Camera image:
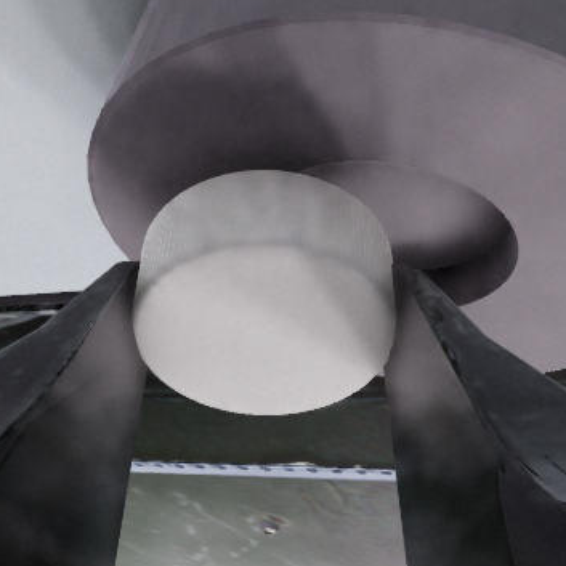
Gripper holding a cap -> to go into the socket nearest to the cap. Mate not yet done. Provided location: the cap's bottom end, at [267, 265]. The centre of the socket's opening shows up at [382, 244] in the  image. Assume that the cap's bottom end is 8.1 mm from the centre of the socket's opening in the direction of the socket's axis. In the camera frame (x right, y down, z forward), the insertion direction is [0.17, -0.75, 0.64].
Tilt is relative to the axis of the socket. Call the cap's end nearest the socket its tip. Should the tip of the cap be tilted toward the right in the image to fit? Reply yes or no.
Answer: yes
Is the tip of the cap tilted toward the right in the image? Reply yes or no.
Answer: no
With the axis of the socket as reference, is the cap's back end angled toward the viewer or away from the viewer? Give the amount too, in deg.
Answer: 13.9 degrees toward
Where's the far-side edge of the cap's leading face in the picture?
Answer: [260, 346]
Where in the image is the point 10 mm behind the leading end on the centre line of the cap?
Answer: [265, 309]
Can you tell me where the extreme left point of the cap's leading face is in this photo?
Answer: [142, 254]
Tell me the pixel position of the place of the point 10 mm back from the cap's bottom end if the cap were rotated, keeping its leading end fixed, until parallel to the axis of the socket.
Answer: [255, 316]
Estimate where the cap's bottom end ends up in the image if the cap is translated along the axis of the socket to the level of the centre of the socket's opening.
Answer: [276, 226]
